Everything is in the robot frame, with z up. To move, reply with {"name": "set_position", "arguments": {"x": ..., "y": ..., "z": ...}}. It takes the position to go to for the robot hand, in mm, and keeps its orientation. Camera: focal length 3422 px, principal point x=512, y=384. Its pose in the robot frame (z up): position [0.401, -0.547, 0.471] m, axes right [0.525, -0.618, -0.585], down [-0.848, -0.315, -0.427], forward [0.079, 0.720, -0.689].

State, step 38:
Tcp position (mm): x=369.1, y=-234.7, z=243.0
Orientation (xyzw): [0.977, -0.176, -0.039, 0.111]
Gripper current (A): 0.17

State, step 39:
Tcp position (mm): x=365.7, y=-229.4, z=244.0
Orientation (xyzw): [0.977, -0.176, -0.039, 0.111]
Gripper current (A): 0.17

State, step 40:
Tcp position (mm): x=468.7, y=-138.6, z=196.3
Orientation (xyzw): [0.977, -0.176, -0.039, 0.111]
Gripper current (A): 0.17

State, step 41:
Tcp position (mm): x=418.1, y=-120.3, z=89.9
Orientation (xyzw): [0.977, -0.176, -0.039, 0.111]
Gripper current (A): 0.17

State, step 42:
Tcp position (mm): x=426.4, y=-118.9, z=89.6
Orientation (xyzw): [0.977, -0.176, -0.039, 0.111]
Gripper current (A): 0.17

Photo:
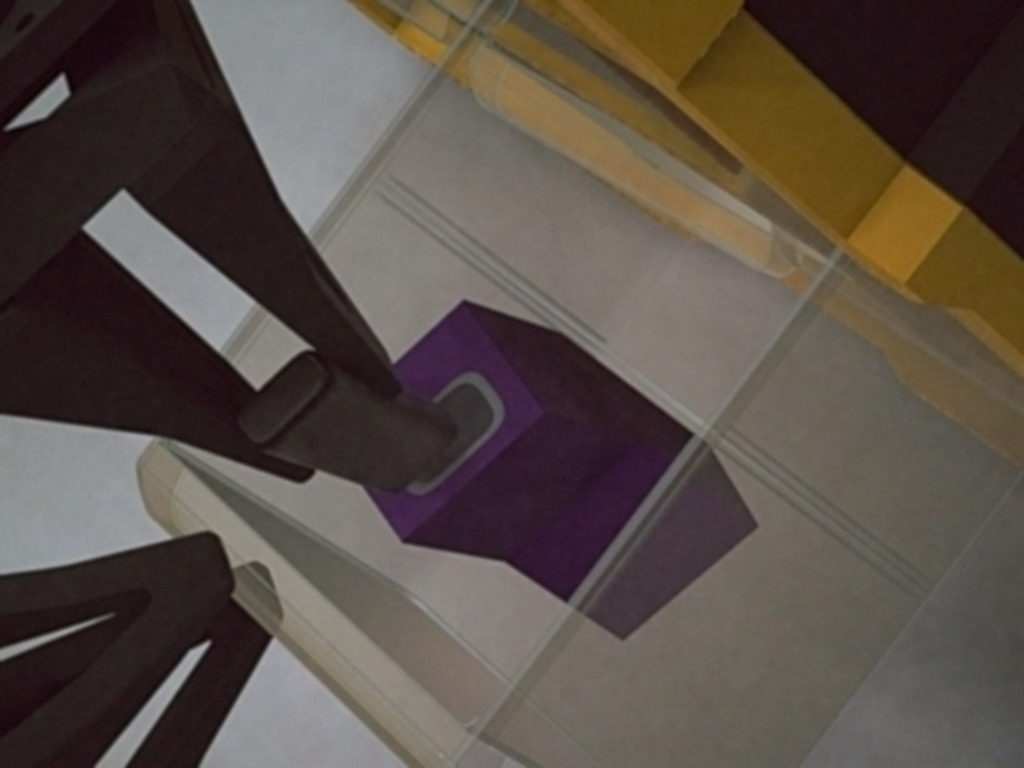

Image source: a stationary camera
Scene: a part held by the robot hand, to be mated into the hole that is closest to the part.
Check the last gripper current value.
0.17 A

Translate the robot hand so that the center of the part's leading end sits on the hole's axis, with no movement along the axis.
{"name": "set_position", "arguments": {"x": 430.7, "y": -119.7, "z": 90.2}}
